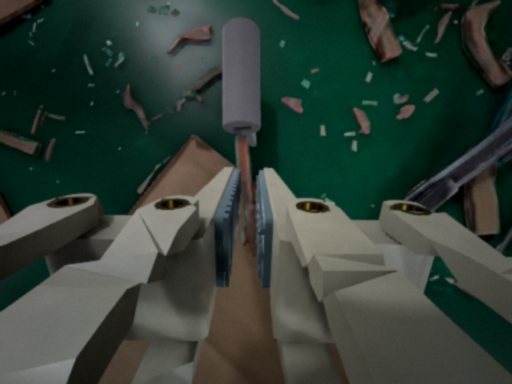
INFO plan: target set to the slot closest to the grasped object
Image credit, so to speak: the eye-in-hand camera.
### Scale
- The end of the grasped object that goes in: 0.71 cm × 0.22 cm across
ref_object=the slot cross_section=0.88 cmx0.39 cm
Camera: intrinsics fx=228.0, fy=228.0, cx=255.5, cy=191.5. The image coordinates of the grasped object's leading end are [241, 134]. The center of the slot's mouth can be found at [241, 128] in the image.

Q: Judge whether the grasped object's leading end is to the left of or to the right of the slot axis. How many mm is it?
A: 0 mm

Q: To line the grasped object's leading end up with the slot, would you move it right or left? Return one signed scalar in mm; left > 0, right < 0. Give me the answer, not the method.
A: 0

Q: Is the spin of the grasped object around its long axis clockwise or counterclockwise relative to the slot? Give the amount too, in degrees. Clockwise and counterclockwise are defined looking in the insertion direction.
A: Can't tell exactly from this view: somewhere between 20° clockwise and 11° counterclockwise. A closer look or another angle would help.

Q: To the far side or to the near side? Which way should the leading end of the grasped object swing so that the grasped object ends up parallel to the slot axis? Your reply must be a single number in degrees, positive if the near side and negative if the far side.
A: -1

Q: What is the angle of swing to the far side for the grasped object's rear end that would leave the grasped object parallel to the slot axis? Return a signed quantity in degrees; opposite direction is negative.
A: -1

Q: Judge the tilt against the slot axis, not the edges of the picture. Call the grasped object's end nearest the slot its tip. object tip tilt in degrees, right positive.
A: -6

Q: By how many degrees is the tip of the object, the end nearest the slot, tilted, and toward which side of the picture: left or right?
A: 6° to the left

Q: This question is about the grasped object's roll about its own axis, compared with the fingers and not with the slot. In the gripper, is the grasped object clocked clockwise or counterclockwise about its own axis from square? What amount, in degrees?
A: Can't tell exactly from this view: somewhere between 9° clockwise and 23° counterclockwise. A closer look or another angle would help.

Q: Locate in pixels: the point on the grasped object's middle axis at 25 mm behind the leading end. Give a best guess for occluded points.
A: [246, 185]

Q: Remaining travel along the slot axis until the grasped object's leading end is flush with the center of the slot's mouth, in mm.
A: 2 mm

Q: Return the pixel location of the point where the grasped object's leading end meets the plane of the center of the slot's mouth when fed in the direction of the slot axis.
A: [240, 129]

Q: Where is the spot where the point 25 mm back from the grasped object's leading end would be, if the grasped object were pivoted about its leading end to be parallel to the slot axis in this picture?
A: [241, 186]
